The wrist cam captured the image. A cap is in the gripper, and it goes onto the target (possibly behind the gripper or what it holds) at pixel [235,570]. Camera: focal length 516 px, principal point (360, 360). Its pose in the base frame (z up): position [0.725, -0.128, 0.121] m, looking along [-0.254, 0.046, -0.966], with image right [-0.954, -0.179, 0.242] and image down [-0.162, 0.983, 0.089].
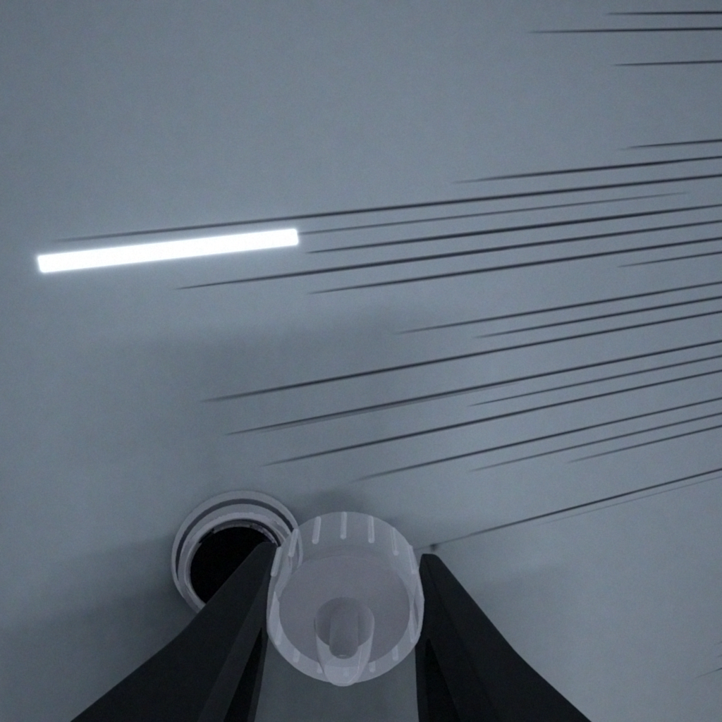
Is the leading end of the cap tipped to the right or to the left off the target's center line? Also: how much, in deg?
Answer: Right, 14.6 degrees
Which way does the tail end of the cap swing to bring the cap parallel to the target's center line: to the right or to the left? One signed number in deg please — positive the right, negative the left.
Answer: 14.6
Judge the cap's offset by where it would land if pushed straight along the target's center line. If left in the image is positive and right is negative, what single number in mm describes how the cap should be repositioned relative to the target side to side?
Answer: +21.8 mm
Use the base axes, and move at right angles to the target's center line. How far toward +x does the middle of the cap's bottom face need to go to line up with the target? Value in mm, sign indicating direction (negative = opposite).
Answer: 21.1
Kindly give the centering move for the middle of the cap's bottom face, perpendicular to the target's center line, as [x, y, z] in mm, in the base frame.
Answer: [21.1, 5.9, 0.0]
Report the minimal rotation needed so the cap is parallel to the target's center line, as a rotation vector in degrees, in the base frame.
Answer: [10, -12, 0]
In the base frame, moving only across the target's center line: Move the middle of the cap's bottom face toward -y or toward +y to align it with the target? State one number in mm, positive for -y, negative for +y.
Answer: -5.9
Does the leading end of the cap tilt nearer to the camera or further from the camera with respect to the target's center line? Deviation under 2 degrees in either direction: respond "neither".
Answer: Nearer
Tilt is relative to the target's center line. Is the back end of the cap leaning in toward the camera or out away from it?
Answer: away
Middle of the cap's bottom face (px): (345, 577)
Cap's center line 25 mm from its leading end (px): (342, 678)
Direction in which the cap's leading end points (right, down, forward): [-0.01, -0.23, 0.97]
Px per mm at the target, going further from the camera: 4.3
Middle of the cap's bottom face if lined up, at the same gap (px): (236, 600)
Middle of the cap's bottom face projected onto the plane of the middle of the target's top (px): (333, 550)
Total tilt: 15.5 degrees
